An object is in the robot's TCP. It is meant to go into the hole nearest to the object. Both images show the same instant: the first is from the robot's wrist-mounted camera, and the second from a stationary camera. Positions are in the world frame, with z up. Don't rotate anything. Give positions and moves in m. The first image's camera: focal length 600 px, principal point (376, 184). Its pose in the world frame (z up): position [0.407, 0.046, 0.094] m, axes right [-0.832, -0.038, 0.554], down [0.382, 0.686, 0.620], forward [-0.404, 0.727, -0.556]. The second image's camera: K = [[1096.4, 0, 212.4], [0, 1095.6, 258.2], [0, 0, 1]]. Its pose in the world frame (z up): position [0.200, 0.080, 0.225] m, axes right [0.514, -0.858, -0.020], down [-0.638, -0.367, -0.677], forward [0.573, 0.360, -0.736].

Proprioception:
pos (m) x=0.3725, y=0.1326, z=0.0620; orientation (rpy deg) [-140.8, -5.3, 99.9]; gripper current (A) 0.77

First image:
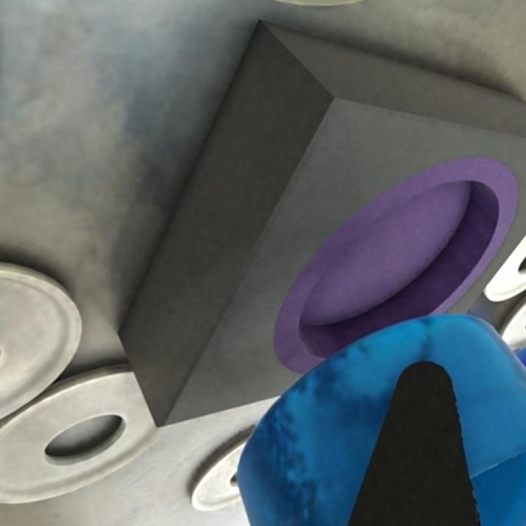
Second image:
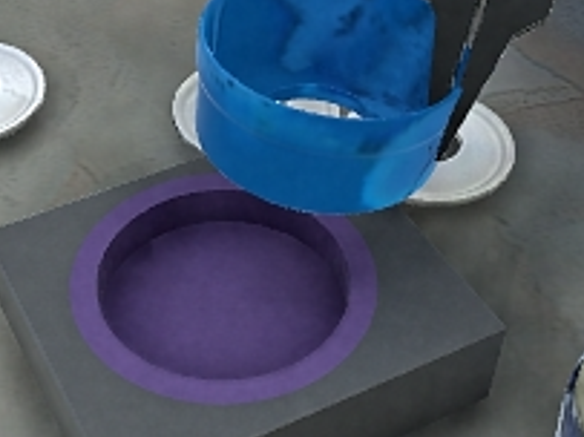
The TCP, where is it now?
x=0.3725, y=0.1326, z=0.0620

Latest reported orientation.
[-140.8, -5.3, 99.9]

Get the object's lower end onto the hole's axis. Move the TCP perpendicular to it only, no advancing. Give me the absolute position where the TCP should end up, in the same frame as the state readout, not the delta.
x=0.3447, y=0.1416, z=0.0620

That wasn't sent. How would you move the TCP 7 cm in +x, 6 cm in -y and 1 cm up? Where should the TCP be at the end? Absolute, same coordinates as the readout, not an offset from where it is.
x=0.4425, y=0.0726, z=0.0720
